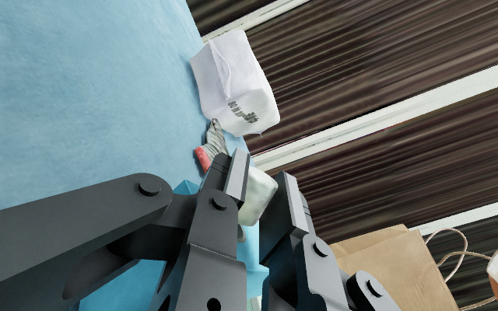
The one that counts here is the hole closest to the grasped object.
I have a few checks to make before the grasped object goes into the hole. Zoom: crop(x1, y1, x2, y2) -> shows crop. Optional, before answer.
crop(190, 150, 300, 260)
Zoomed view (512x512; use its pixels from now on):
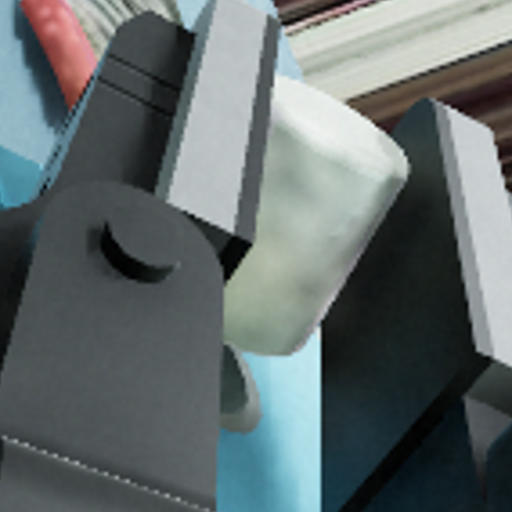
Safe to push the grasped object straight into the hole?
No. Tilt the grasped object's back end 17 degrees down in the image and 7 degrees away from the camera, pivoting on its leading end. Then slide it straight in.
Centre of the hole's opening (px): (185, 336)
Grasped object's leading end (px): (226, 303)
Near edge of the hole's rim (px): (157, 360)
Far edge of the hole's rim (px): (208, 315)
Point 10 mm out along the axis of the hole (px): (258, 271)
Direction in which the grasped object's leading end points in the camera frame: [-0.48, 0.85, 0.19]
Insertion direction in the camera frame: [-0.73, 0.67, 0.13]
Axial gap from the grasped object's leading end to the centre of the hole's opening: 5.5 mm
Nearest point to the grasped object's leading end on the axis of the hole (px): (225, 300)
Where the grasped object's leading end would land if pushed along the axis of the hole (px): (185, 339)
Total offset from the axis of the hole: 0.5 mm
